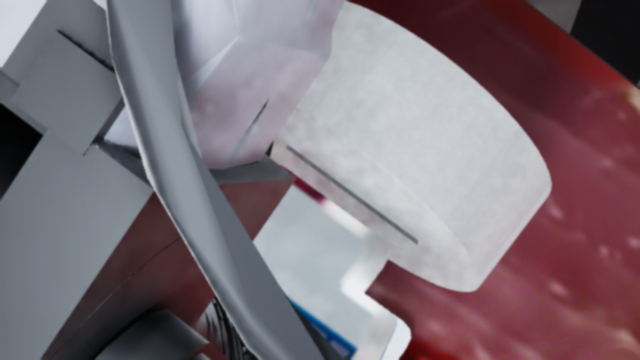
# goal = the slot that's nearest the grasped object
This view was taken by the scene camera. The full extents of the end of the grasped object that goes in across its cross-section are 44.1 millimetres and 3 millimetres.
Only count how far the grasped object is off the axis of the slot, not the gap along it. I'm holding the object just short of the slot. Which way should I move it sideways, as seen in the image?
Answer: Right.

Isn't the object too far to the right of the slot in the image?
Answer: No

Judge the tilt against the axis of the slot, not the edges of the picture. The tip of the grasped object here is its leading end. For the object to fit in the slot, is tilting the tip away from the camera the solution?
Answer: Yes

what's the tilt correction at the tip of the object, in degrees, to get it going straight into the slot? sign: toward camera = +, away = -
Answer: -6°

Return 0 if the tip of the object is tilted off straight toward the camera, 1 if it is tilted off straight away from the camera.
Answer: 0
